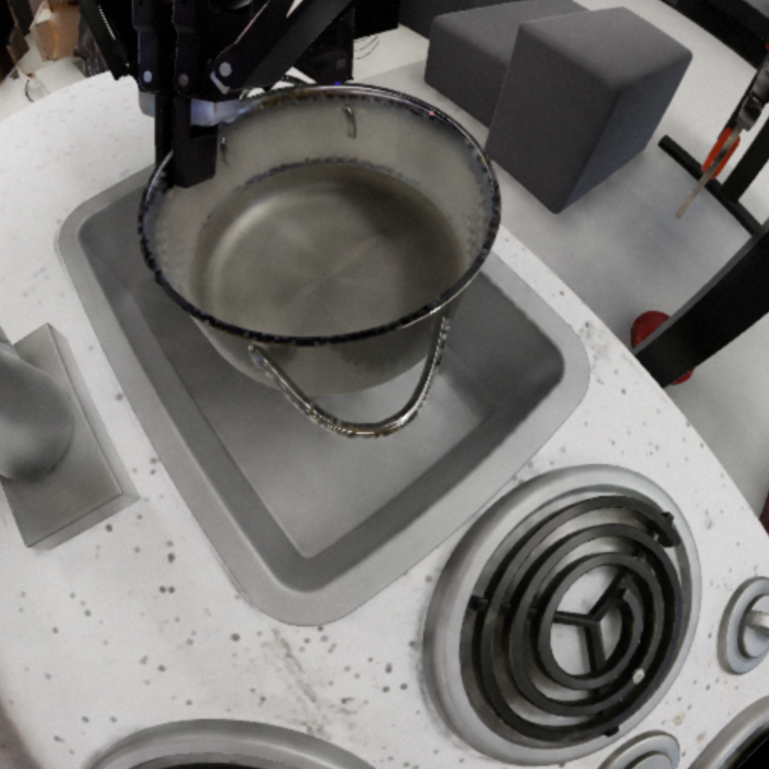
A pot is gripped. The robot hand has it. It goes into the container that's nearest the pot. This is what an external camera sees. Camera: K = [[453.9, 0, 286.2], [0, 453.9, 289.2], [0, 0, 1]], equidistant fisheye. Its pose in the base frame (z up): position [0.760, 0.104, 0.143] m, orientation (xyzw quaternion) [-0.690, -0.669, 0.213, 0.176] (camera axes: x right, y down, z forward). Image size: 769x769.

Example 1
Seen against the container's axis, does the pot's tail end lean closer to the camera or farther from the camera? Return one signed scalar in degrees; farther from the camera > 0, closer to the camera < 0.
+1
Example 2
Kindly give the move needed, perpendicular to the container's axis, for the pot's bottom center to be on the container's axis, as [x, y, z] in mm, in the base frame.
[-0.4, -14.3, 0.0]
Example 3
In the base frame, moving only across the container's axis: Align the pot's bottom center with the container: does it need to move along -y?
Yes
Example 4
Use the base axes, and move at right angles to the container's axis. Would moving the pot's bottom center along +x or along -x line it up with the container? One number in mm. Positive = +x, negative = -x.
0
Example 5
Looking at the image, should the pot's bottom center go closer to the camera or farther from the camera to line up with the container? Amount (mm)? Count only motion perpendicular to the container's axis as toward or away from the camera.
0 mm
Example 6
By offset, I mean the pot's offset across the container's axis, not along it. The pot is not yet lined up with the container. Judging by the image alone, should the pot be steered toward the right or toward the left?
Toward the left
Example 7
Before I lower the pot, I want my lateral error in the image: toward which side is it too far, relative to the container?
The right.
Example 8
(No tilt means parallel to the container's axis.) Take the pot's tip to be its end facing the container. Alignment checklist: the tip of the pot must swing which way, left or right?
left
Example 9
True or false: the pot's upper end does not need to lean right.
false
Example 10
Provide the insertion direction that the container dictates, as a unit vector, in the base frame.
[0.00, 0.00, -1.00]
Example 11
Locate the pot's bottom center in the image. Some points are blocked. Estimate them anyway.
[326, 277]
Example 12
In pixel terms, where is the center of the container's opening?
[295, 286]
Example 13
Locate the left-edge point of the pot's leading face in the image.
[215, 286]
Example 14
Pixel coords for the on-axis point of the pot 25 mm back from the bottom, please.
[322, 243]
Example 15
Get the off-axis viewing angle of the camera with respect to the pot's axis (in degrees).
35
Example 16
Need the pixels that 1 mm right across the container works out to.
2.1
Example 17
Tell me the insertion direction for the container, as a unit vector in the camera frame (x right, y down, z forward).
[0.06, 0.53, 0.85]
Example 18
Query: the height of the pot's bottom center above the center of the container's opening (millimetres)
7
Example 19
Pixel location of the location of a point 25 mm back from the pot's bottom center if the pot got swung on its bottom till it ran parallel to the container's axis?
[327, 244]
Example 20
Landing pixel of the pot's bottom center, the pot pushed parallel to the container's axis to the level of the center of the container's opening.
[326, 285]
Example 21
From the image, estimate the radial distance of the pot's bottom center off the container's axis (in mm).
14
